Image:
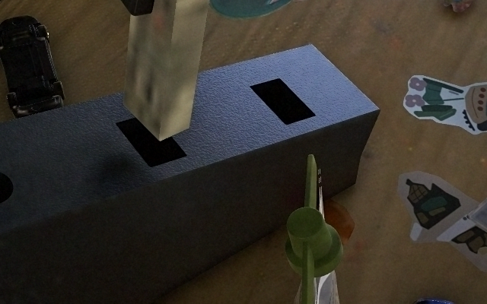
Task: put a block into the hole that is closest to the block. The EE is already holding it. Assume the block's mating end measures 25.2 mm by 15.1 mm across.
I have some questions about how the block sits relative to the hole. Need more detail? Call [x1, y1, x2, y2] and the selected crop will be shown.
[0, 0, 290, 290]
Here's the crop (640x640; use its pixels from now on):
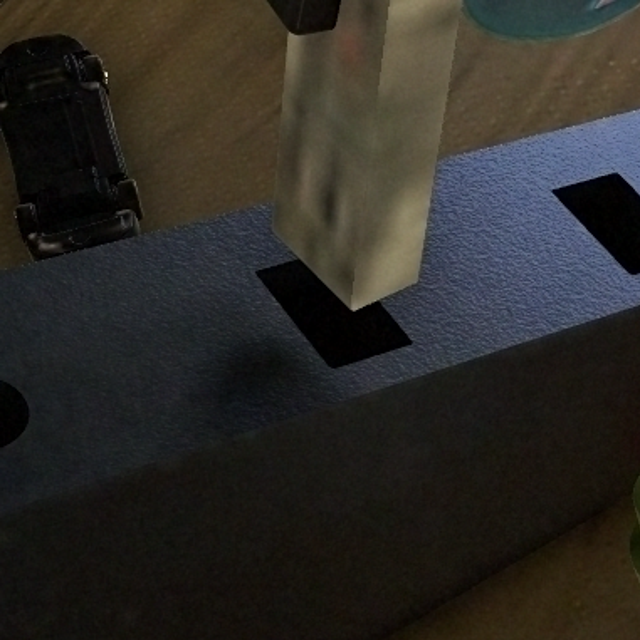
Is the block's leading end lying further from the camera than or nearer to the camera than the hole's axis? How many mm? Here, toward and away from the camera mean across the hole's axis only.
0.1 mm nearer
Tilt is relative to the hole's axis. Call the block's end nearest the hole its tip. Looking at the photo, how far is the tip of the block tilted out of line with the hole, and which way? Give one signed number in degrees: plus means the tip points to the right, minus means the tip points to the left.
4°
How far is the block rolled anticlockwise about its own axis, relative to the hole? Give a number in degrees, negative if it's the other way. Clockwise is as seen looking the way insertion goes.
5
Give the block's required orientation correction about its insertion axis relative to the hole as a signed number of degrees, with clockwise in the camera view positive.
5°
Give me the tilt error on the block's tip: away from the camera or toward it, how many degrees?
Away from the camera, 3°
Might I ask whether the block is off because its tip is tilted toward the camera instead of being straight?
No
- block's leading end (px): [344, 256]
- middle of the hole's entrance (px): [333, 307]
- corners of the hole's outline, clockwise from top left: [253, 271], [335, 248], [414, 343], [331, 369]
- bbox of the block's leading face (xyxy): [269, 202, 420, 313]
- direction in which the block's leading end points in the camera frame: [-0.15, 0.70, 0.70]
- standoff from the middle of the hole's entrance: 12.6 mm
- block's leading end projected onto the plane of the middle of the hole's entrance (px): [333, 307]
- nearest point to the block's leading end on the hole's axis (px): [344, 256]
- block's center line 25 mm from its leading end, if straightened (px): [368, 147]
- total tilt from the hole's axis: 5°
